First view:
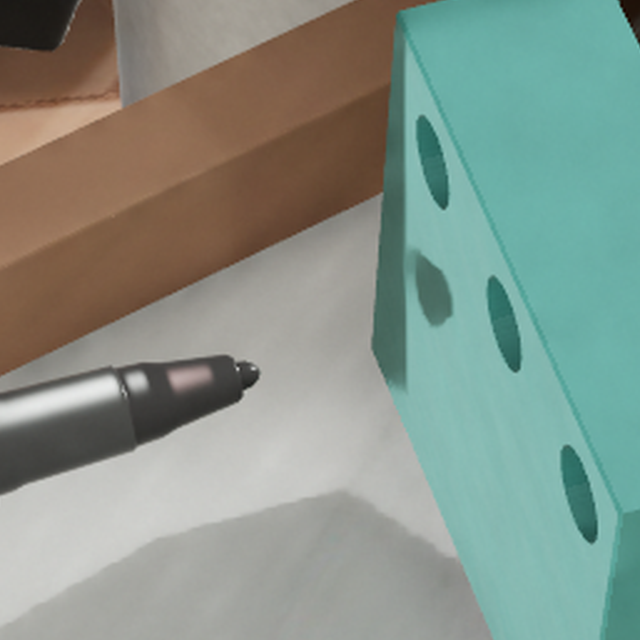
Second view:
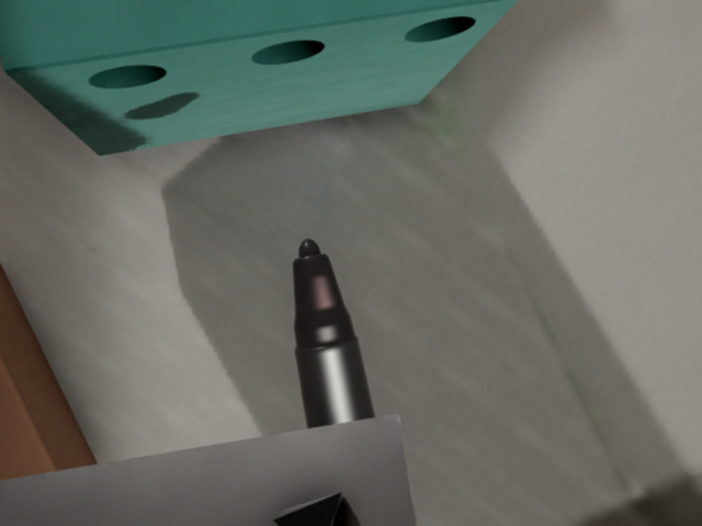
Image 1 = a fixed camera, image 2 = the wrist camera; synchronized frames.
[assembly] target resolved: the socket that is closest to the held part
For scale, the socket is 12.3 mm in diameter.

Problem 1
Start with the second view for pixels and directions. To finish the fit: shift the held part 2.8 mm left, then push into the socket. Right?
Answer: Not yet. That move goes the wrong way. Shift the held part 2.8 mm right. Then slide it straight in.
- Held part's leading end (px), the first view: (260, 370)
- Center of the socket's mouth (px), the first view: (504, 324)
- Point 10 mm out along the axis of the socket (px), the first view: (427, 344)
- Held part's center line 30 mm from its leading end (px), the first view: (23, 436)
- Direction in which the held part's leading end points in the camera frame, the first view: [0.95, -0.25, 0.19]
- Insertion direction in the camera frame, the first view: [0.95, -0.24, 0.22]
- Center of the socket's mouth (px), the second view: (288, 52)
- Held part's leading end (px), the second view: (306, 238)
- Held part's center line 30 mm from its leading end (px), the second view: (340, 416)
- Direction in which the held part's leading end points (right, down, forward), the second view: [-0.18, -0.98, -0.03]
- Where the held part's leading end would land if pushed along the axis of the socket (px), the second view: (271, 56)
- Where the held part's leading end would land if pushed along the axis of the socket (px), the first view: (496, 309)
